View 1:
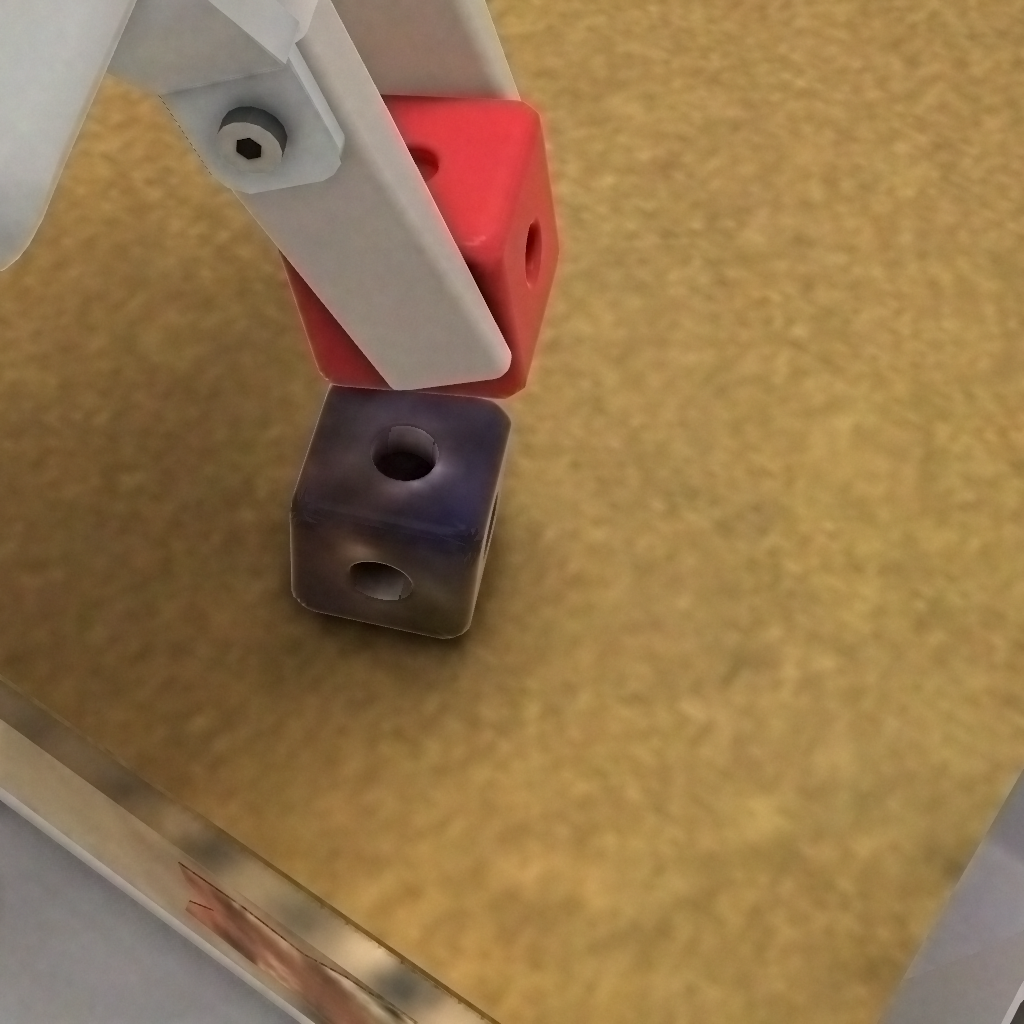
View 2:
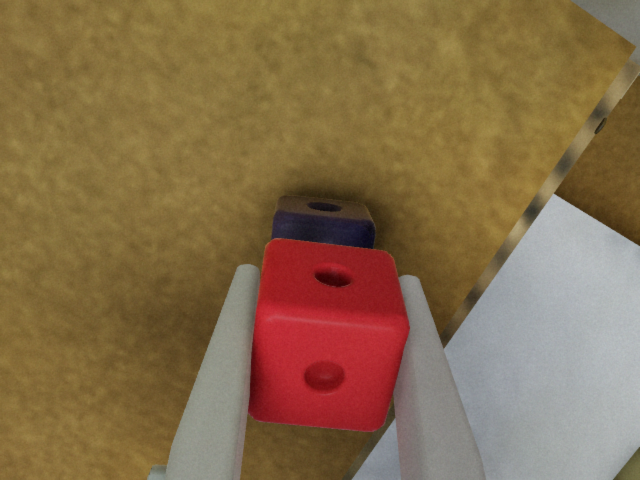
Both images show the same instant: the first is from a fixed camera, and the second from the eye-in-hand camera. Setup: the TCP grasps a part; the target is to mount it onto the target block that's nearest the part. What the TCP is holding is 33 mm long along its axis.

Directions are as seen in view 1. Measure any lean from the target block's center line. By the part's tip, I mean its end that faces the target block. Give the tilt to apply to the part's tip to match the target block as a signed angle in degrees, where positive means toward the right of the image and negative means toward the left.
-12°
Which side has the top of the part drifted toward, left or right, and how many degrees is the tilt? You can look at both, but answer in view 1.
Left, 12°
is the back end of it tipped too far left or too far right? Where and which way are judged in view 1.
left
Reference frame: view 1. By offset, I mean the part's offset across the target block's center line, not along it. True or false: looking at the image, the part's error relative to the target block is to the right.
True
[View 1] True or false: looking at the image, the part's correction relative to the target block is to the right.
False
